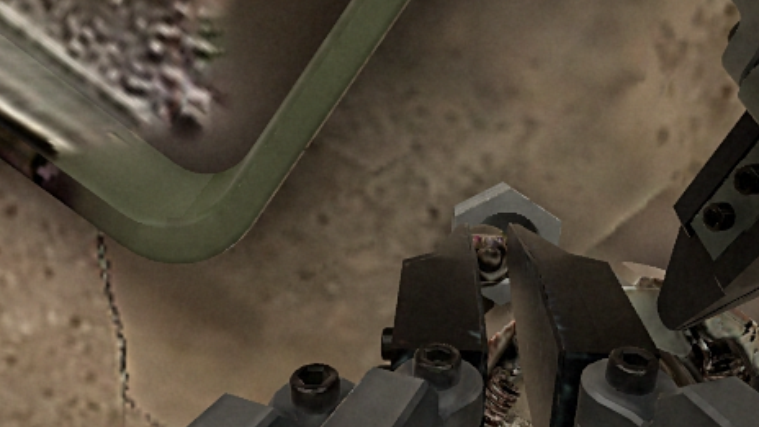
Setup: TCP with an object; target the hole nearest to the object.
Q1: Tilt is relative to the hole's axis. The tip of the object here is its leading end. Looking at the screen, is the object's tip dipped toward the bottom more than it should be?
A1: Yes
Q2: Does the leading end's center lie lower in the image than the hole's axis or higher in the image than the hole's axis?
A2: Higher
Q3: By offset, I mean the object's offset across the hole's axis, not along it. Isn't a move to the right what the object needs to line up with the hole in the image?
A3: Yes
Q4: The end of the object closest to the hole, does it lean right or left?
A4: It leans left.
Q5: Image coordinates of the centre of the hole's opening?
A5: (505,248)
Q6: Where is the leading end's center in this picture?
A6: (482,256)
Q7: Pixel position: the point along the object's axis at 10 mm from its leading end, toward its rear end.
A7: (489,260)
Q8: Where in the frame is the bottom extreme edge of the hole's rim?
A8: (504,283)
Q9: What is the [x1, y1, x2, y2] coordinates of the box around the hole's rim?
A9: [469, 212, 542, 283]
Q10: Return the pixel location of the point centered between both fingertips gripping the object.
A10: (486,233)
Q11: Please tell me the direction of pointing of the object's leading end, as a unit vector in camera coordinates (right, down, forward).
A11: [-0.02, -0.12, 0.99]
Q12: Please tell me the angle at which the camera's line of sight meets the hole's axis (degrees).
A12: 12
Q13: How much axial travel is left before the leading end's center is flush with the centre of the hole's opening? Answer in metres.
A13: Can't tell exactly when looking along the axis: about 0.017 to 0.034 m. A look from the side would help.
